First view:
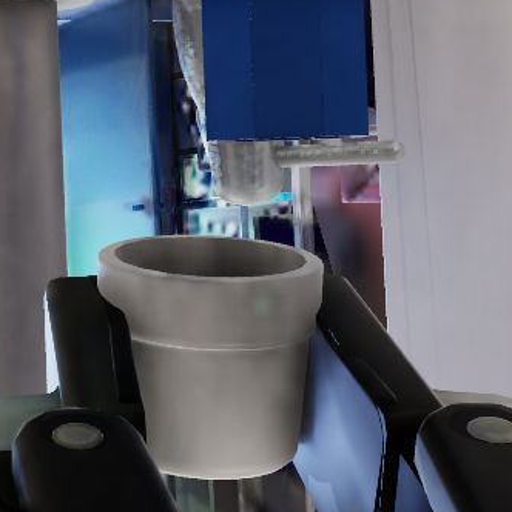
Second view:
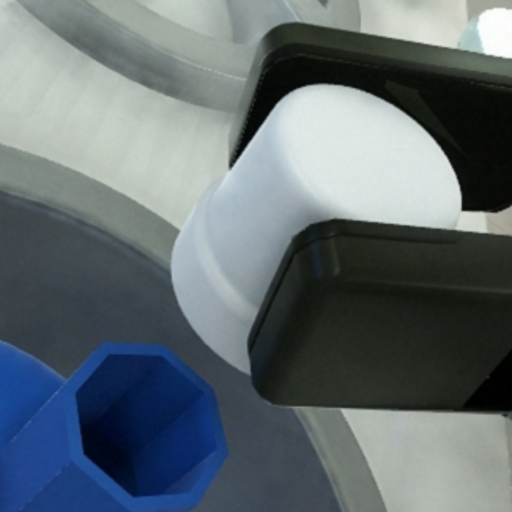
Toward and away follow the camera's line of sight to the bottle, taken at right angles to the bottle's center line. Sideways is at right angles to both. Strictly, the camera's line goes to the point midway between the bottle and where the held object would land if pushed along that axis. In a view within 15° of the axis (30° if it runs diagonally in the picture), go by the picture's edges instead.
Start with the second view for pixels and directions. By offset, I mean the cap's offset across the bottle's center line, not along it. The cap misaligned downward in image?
No
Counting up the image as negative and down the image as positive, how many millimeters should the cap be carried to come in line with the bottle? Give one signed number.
+1 mm
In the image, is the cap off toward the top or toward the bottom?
Top
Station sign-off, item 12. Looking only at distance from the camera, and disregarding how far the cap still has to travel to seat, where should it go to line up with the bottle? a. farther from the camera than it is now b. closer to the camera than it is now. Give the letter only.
b
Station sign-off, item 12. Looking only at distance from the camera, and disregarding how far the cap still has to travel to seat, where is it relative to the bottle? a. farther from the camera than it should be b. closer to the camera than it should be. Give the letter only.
a
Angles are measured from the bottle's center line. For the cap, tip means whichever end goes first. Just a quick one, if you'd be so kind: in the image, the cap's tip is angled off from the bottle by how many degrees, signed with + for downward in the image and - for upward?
+9°
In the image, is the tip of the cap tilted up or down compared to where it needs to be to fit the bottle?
down
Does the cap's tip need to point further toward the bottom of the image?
No
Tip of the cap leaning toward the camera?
No
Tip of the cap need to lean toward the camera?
Yes
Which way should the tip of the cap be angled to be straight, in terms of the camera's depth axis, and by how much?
Toward the camera, 5°
